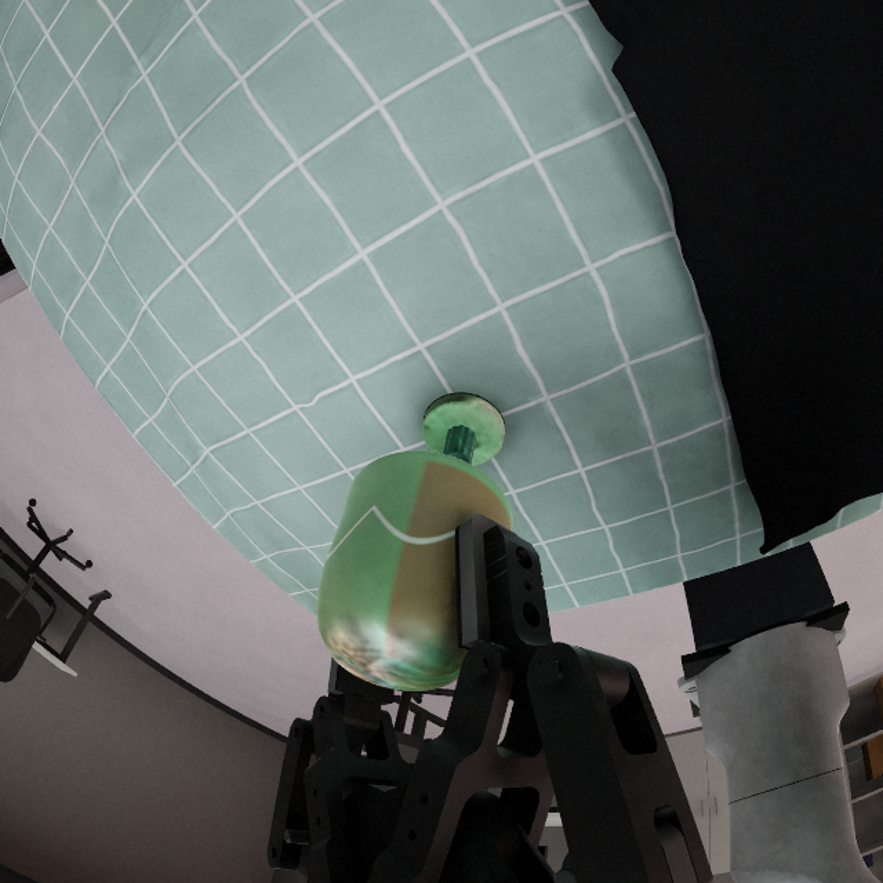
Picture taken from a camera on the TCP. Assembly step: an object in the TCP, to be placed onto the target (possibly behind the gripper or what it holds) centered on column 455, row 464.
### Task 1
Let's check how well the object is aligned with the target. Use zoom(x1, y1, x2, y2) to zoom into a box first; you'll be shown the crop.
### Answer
zoom(330, 380, 640, 690)
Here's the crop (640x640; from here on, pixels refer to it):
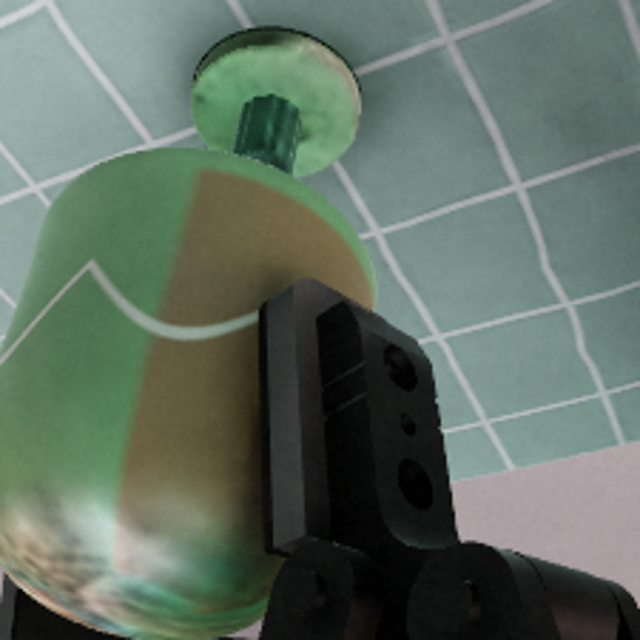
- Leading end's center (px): (204, 283)
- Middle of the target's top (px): (259, 175)
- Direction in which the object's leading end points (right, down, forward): [0.15, -0.57, 0.81]
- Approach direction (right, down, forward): [0.16, -0.61, 0.78]
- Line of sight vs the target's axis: 42°
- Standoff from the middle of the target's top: 34.8 mm
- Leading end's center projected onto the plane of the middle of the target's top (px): (235, 157)
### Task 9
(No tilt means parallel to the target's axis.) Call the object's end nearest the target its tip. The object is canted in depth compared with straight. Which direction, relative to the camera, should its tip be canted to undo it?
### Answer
Toward the camera
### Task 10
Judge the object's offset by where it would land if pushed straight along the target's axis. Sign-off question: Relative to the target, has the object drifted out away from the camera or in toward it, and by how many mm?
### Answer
In toward the camera, 3.4 mm
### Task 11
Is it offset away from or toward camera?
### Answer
Toward
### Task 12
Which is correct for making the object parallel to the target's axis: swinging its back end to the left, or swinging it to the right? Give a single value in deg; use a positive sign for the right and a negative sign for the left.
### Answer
0
